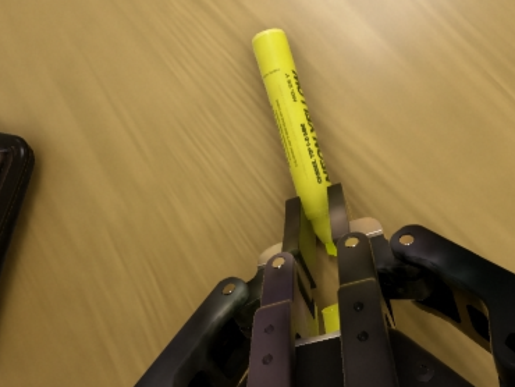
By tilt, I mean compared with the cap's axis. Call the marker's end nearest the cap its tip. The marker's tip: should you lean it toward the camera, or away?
toward
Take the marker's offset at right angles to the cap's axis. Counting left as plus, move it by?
5.4 mm
